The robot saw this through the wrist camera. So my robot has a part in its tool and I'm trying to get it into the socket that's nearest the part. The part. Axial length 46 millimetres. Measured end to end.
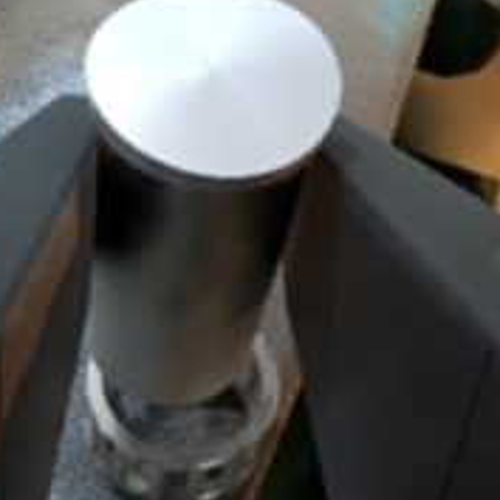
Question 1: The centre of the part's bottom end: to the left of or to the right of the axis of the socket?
Left
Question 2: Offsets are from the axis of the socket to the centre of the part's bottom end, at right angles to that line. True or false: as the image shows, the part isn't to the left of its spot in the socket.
False
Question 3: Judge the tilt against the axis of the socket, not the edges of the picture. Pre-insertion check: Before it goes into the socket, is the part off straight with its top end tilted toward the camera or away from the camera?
Its top end is tilted 2° toward the camera.
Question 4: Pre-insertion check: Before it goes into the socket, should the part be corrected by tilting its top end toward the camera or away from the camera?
Its top end should be tilted 2° away from the camera.
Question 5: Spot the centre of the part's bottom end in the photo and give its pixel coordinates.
(168, 331)
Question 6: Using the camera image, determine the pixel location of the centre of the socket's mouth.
(182, 379)
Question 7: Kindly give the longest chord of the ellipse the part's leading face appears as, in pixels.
168 px
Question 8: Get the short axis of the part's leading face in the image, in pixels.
145 px
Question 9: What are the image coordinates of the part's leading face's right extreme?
(251, 343)
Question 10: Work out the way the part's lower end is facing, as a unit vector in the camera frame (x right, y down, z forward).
[-0.03, 0.68, 0.73]
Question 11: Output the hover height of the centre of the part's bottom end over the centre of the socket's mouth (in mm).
10.9 mm
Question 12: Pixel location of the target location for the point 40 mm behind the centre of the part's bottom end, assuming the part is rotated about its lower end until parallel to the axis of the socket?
(197, 99)
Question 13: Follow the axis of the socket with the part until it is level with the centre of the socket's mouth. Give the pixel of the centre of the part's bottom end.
(163, 375)
